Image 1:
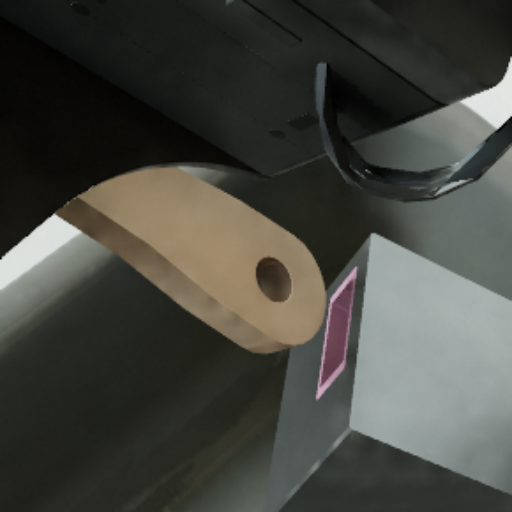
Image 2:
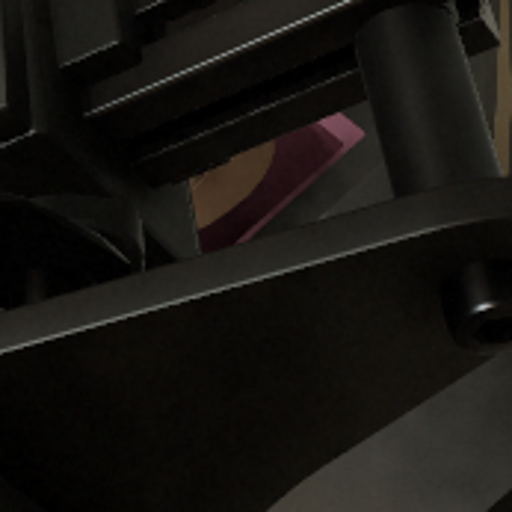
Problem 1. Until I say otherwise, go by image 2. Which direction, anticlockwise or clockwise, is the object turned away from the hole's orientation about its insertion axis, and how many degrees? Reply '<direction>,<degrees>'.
clockwise,15.9

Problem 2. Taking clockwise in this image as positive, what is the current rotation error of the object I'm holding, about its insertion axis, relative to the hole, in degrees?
+15.9°

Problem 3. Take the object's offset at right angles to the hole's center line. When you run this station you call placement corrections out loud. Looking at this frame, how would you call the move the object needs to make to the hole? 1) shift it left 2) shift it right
2

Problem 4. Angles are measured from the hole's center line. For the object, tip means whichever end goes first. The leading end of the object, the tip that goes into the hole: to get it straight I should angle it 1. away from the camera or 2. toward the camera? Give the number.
2

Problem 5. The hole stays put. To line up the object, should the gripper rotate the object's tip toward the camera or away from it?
Rotate the tip 20.8° toward the camera.

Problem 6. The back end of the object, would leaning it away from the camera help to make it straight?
Yes

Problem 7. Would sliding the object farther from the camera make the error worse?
No

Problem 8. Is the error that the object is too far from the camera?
No

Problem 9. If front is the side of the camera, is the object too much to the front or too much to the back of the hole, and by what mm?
Too much to the front, 3 mm.
